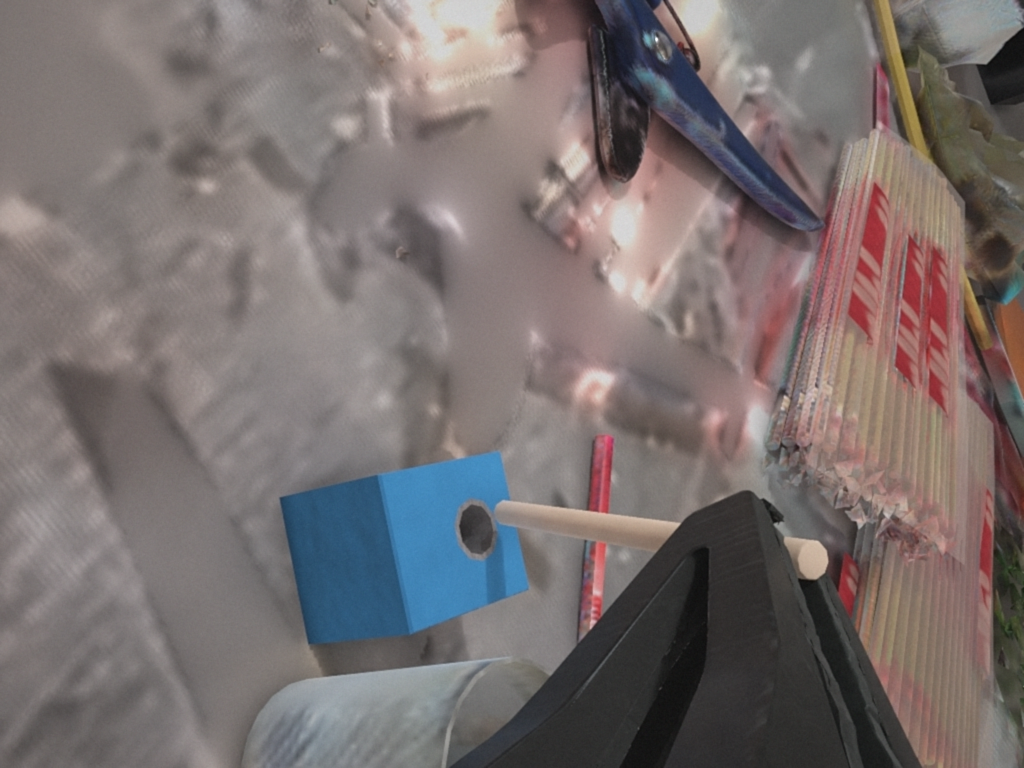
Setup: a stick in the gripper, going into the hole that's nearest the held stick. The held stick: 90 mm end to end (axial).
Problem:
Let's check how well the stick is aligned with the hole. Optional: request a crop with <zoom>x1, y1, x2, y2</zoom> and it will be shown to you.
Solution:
<zoom>430, 370, 660, 600</zoom>
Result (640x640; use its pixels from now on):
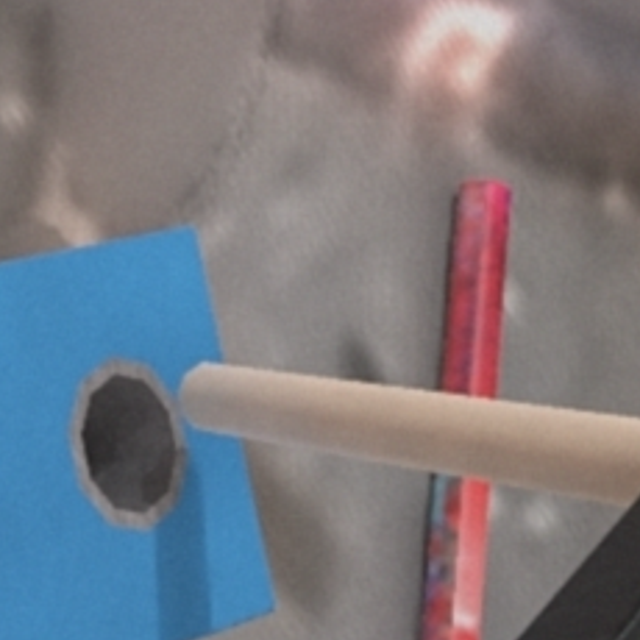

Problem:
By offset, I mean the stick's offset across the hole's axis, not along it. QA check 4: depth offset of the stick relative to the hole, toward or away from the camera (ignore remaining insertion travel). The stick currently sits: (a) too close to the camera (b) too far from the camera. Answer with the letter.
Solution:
b

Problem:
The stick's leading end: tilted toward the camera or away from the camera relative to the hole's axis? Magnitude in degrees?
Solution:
away, 27.6°

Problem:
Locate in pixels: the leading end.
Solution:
(206, 396)

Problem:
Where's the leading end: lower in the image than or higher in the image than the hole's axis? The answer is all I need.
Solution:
higher

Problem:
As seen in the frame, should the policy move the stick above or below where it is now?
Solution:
Below

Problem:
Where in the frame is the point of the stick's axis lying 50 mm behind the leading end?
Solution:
(578, 454)

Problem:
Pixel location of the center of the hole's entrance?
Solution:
(129, 443)

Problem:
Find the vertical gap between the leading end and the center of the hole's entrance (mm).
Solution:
5.4 mm

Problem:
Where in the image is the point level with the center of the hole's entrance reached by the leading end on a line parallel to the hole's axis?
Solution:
(149, 406)

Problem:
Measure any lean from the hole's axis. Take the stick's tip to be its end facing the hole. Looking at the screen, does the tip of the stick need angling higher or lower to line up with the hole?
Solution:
Lower

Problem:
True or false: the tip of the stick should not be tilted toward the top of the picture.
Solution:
True

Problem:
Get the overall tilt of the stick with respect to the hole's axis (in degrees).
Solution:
28.6°
